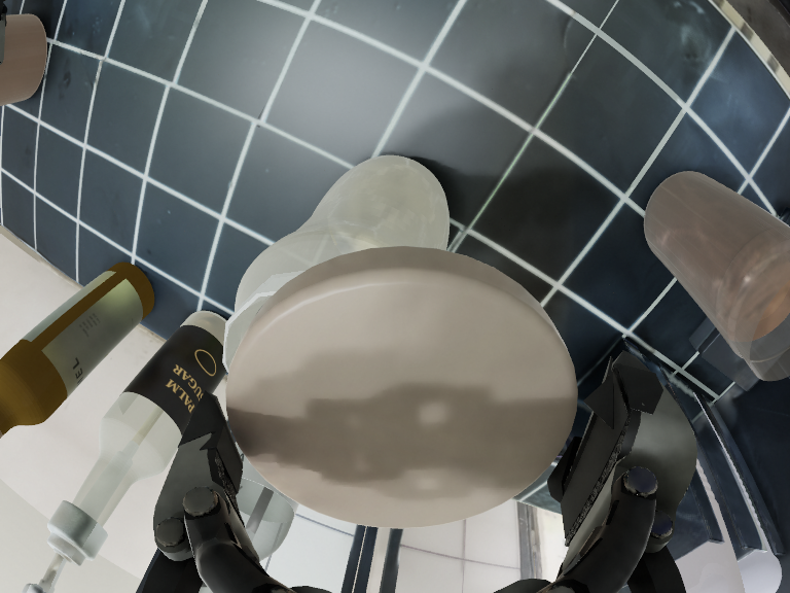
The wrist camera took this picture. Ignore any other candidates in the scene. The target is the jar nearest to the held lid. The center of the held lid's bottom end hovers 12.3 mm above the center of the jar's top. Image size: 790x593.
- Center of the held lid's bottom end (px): (401, 401)
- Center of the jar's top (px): (316, 380)
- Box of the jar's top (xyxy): [222, 288, 421, 445]
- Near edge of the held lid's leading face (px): (457, 251)
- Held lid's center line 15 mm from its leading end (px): (402, 434)
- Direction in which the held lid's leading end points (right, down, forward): [0.01, -0.45, 0.89]
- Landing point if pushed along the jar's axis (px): (405, 376)

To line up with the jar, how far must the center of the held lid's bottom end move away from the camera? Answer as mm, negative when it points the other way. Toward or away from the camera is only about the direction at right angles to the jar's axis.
15

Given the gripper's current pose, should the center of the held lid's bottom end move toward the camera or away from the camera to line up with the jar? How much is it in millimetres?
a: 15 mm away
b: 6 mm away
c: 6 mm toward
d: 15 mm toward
a

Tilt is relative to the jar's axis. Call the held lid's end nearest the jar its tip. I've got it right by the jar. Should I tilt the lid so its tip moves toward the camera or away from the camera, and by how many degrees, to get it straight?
Tip toward the camera, 5°

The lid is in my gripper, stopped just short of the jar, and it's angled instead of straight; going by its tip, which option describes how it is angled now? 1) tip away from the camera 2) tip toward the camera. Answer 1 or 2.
1

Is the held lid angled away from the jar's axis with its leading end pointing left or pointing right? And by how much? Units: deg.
Left, 6°

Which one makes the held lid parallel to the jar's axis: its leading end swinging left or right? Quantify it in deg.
Right, 6°
